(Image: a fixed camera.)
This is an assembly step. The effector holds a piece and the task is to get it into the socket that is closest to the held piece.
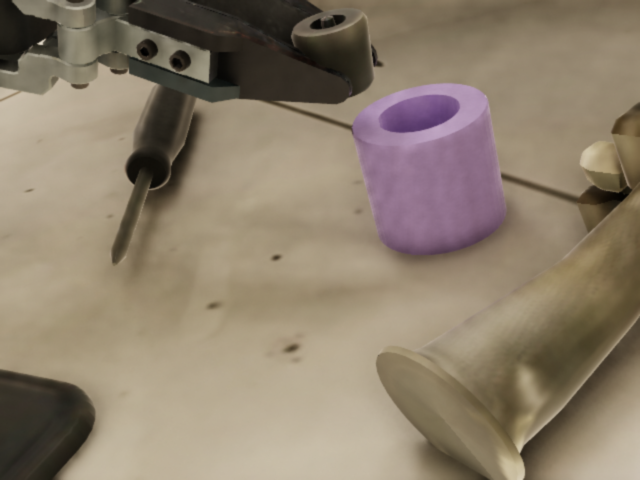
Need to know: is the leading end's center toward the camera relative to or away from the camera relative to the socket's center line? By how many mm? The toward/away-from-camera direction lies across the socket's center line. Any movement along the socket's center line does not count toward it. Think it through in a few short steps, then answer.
Leading end at (343, 87), socket at (418, 113)
Gap along the axis ≈ 13.4 mm
Pushed straight in, it lands at (354, 131)
Its miss has a component of 2.7 px toward the camera
Scale that way ≈ 1.47 px/mm
Offset = 2.7 / 1.47 = 1.8 mm
So: Toward, 1.8 mm
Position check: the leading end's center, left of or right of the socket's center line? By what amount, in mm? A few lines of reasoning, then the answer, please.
Leading end at (343, 87), socket at (418, 113)
Gap along the axis ≈ 13.4 mm
Pushed straight in, it lands at (354, 131)
Its miss has a component of 66.2 px left
Scale that way ≈ 3.6 px/mm
Offset = 66.2 / 3.6 = 18.4 mm
So: Left, 18.4 mm
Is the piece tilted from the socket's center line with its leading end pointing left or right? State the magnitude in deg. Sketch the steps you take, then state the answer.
Leading end at (343, 87)
20 mm back along its center line: (326, 17)
If it were straight, that would be at (326, 17)
The difference has a component of 0.5 px right
At about 3.83 px/mm, that's 0.5 / 3.83 = 0.1 mm
Its upper end leans asin(0.1 / 20) = 0° that way
So: 0°
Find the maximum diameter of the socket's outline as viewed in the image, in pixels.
83 px
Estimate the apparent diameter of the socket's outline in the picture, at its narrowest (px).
34 px
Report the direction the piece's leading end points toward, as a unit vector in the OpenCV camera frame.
[0.24, 0.83, 0.50]
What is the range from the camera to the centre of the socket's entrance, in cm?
26.5 cm
